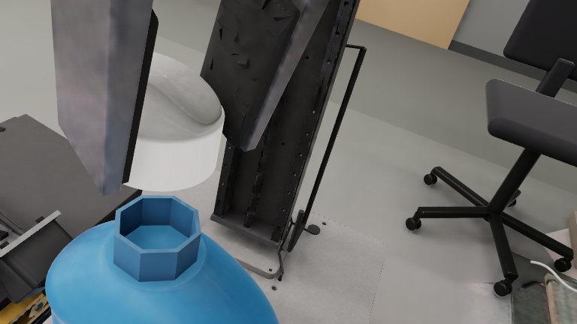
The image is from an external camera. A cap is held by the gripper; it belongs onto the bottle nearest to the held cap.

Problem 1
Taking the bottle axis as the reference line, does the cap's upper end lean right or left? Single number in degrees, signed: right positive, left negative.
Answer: -1
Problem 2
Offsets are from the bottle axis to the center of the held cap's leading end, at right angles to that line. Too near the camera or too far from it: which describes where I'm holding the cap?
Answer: Too far from it.
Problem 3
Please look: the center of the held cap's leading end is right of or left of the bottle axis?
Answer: Left
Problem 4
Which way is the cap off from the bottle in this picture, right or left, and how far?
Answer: Left, 1 mm
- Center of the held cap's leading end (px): (159, 155)
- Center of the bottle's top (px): (158, 222)
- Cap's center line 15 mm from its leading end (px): (162, 108)
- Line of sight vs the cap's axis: 55°
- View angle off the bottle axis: 46°
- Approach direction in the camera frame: [-0.23, 0.80, 0.56]
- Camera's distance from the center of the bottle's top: 14.1 cm
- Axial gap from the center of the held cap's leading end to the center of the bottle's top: 23 mm
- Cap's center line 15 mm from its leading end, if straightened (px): (163, 109)
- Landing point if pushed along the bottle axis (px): (155, 215)
